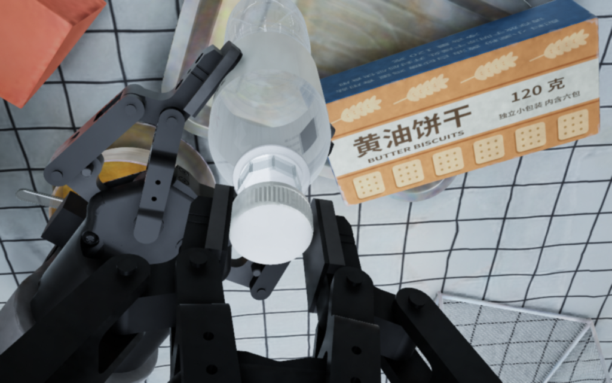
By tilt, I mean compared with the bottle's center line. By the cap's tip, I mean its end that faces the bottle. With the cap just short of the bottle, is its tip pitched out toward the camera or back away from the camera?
Out toward the camera

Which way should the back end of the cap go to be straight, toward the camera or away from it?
Toward the camera, by 3.2°.

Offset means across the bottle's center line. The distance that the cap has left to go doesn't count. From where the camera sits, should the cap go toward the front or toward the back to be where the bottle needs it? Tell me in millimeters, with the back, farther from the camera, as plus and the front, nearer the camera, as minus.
-1.5 mm
